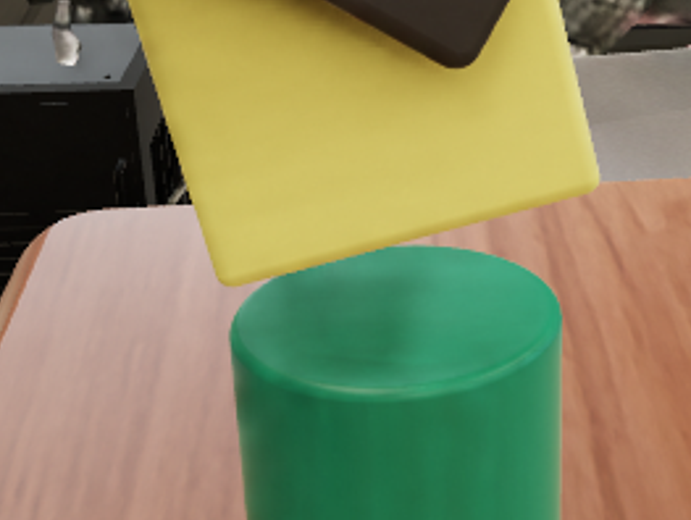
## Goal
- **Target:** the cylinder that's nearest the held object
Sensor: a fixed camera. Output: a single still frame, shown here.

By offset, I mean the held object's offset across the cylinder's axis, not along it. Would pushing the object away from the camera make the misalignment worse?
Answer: No
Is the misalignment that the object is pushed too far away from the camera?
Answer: No
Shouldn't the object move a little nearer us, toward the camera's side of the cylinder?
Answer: No
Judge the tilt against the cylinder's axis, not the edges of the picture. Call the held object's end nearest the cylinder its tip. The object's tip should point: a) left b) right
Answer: a
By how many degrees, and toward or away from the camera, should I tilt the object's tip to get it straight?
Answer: 9 degrees, away from the camera.
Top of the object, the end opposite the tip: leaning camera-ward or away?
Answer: Away
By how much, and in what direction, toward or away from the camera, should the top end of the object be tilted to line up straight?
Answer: 9° toward the camera
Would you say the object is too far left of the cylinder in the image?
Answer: No
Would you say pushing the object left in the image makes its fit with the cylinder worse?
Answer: No
